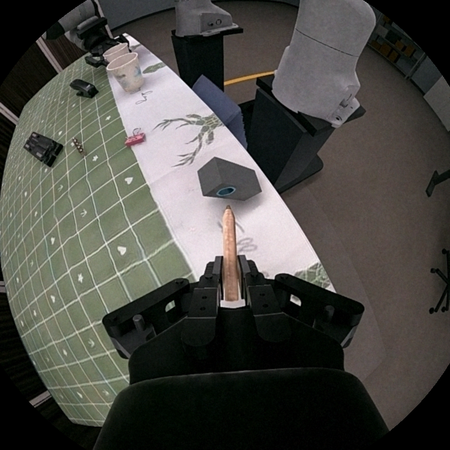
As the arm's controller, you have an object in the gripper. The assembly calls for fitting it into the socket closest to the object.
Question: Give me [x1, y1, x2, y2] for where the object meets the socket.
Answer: [180, 160, 280, 260]
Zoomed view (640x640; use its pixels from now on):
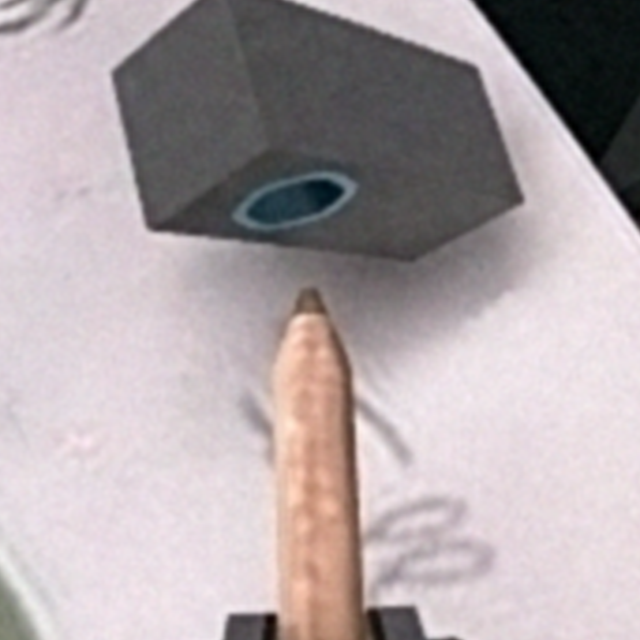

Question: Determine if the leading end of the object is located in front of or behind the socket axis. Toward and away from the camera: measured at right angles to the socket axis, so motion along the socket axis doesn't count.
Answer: In front

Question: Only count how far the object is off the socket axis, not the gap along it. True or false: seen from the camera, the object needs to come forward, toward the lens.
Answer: False

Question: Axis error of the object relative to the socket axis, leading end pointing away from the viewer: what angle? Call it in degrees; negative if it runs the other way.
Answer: +8

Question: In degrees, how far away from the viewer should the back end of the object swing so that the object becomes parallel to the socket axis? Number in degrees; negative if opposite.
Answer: +8

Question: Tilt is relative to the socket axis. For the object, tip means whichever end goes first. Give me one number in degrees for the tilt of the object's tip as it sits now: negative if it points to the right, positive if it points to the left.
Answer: -12°

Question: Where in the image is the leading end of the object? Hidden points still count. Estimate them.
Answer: (309,290)

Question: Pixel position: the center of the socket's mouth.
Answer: (295,202)

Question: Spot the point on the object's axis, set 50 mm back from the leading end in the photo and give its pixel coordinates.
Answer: (322,614)

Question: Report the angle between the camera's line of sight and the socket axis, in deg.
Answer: 68°

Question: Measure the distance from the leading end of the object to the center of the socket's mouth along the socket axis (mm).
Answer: 19.4 mm

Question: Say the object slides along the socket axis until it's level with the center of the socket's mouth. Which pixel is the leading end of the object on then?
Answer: (278,179)
